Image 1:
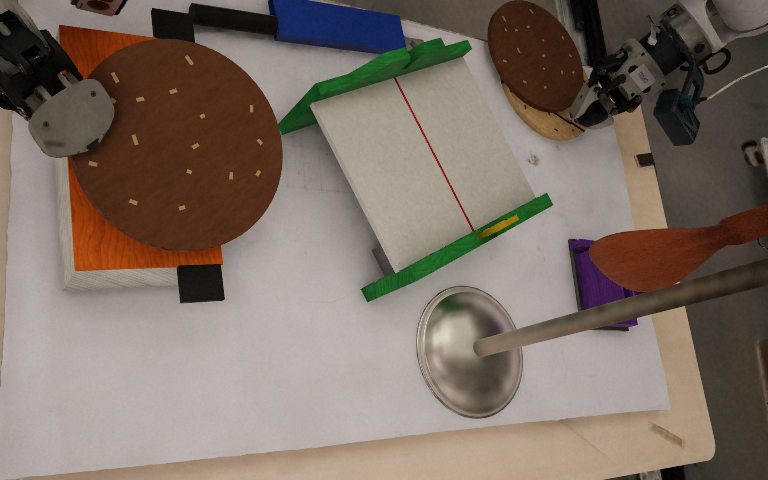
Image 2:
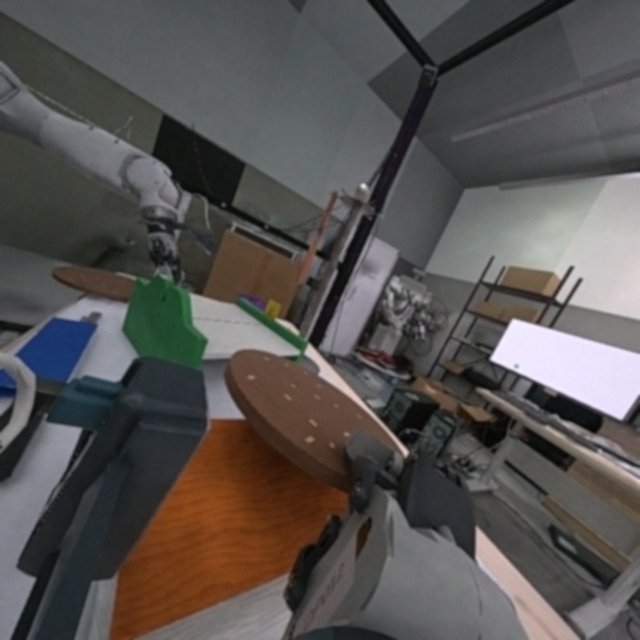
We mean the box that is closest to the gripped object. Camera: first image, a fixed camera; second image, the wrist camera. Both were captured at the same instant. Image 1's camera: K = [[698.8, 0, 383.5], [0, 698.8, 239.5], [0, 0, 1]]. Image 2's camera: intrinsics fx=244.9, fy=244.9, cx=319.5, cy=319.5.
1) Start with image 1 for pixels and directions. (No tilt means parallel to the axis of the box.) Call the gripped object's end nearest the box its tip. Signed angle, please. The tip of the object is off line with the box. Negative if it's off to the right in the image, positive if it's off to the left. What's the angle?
4°
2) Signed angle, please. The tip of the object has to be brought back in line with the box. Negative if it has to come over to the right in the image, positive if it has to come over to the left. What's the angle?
-4°
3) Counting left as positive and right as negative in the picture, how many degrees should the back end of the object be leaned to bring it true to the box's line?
4°
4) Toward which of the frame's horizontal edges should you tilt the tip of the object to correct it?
Toward the bottom edge
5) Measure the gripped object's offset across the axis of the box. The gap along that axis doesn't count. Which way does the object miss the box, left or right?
right
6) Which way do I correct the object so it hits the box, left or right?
left
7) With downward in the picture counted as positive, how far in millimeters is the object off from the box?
+10 mm
